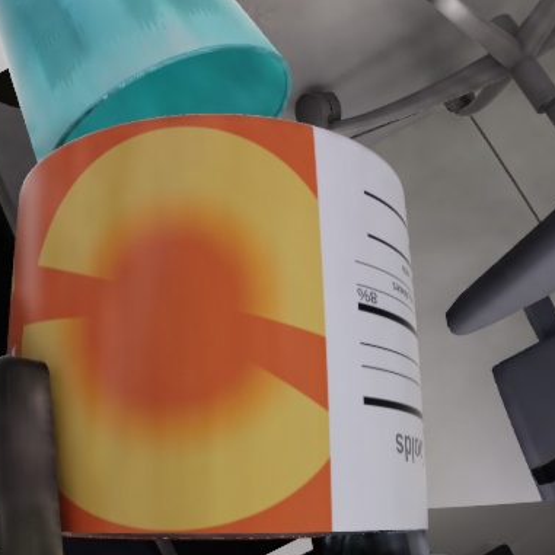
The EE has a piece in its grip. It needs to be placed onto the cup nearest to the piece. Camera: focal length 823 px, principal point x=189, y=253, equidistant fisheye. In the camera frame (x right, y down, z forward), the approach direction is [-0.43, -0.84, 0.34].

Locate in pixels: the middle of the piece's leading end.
x=211, y=206
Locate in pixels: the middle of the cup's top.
x=172, y=139
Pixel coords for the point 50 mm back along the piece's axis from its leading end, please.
x=213, y=505
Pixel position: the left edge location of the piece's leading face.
x=35, y=223
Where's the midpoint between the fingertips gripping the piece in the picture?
x=191, y=383
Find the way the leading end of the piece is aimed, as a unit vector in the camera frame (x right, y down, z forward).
[0.00, -0.94, 0.35]
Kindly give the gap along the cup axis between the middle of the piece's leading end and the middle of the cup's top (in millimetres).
15 mm
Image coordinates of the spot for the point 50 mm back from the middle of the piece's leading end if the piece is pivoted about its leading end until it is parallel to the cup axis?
x=351, y=471
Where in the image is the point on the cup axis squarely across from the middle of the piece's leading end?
x=209, y=208
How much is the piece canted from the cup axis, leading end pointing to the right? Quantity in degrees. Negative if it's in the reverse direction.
25
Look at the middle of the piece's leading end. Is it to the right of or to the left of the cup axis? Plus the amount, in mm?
0 mm
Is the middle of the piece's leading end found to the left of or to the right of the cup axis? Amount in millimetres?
0 mm
